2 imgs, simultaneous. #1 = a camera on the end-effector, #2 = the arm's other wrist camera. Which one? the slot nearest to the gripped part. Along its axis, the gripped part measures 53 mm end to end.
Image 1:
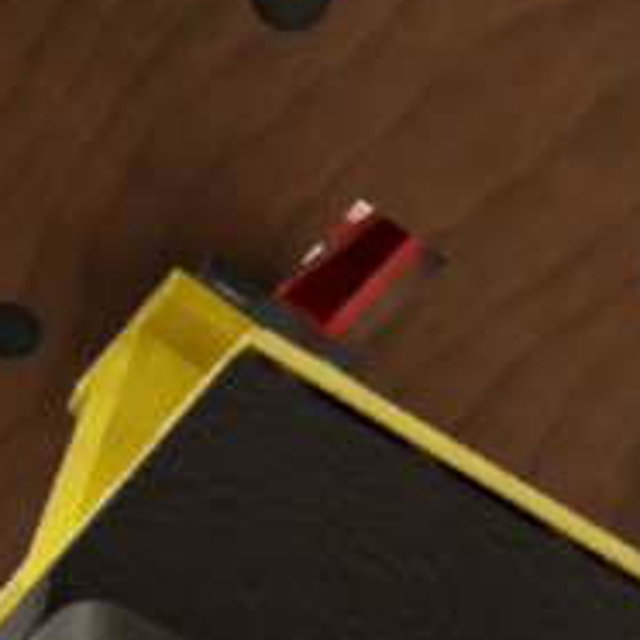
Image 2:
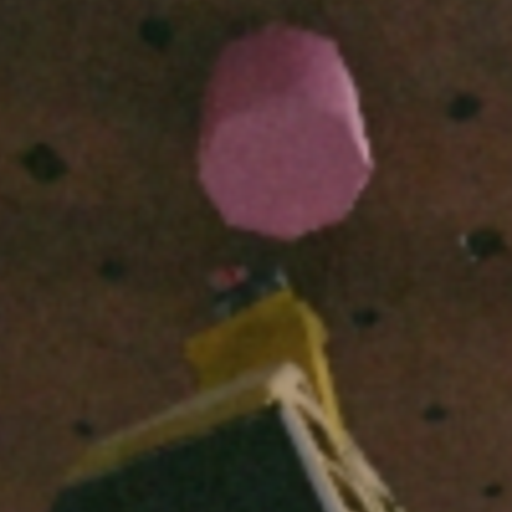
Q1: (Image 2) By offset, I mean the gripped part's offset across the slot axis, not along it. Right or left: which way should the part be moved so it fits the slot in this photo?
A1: left
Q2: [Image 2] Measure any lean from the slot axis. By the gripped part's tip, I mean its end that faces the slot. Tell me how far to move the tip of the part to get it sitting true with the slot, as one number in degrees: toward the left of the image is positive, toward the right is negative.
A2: -7°
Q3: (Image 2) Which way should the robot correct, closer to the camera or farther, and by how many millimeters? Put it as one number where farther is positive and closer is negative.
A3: +5 mm
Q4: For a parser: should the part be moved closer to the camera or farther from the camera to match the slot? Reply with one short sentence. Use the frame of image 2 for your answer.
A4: It should be moved farther from the camera.
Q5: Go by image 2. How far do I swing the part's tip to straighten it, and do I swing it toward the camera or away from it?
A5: 3°, toward the camera
